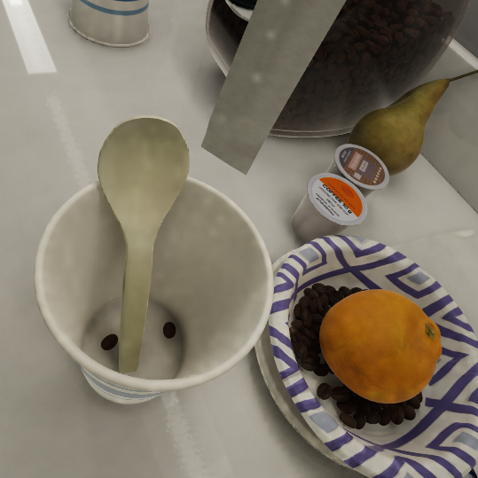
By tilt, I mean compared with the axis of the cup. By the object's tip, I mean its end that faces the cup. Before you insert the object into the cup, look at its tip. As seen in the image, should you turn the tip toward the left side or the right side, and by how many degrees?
The right side, 3 degrees
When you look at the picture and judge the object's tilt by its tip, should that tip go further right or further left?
The tip should go further right.
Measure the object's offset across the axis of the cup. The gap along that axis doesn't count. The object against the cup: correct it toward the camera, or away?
away
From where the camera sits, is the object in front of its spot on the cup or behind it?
in front
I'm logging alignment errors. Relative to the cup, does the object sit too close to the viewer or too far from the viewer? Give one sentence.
It sits too close to the viewer.
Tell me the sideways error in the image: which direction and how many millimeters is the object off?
Right, 5.4 mm
